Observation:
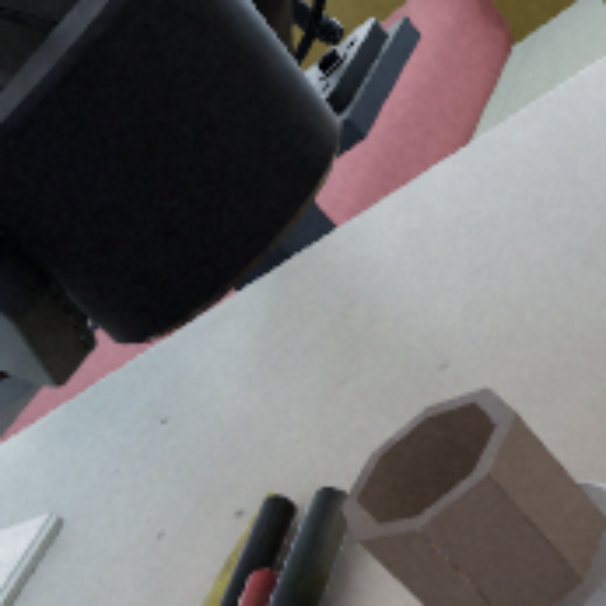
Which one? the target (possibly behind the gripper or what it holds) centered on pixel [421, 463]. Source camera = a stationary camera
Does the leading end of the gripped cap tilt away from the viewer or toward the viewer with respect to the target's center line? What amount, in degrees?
Away, 4°
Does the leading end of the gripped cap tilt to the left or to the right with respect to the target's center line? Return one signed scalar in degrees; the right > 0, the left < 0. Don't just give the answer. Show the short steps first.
Leading end at (222, 238)
10 mm back along its center line: (121, 122)
If it were straight, that would be at (117, 125)
The difference has a component of 4.9 px to the right
At about 16.88 px/mm, that's 4.9 / 16.88 = 0.3 mm
Its upper end leans asin(0.3 / 10) = 2° that way, so its leading end points to the left
=> -2
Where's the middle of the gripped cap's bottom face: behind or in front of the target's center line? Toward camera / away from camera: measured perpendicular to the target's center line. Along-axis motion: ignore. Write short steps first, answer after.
Leading end at (222, 238), target at (421, 463)
Gap along the axis ≈ 23.7 mm
Pushed straight on, it lands at (433, 465)
Its miss has a component of 9.0 px toward the viewer
Scale that way ≈ 6.35 px/mm
Offset = 9.0 / 6.35 = 1.4 mm
=> In front
